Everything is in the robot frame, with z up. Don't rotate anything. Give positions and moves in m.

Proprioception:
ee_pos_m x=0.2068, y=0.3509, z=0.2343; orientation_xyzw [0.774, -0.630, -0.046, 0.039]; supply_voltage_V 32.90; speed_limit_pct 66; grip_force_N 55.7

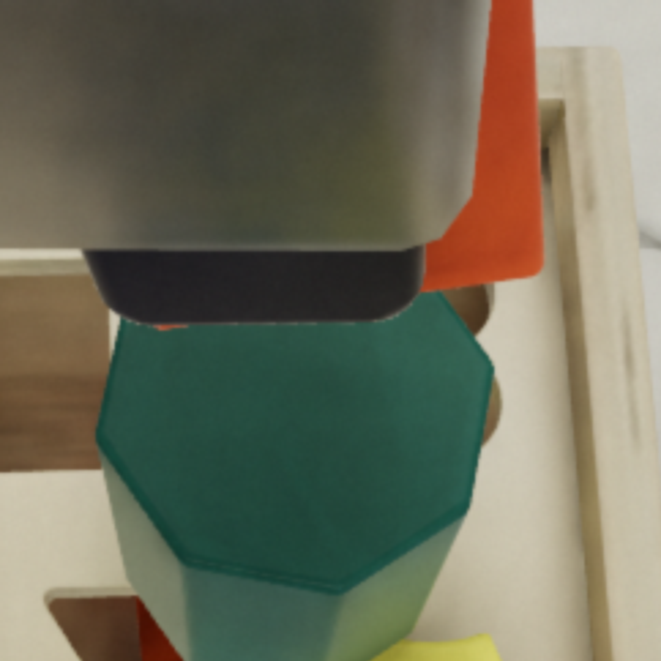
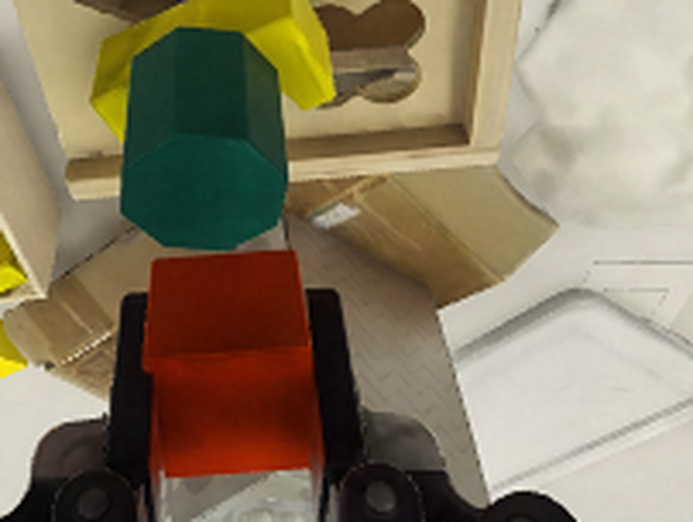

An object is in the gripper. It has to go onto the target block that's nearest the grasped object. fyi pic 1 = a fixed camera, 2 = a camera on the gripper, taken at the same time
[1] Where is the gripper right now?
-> x=0.2068, y=0.3509, z=0.2343
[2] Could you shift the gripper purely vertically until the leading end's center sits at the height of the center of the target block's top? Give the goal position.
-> x=0.2068, y=0.3509, z=0.2052
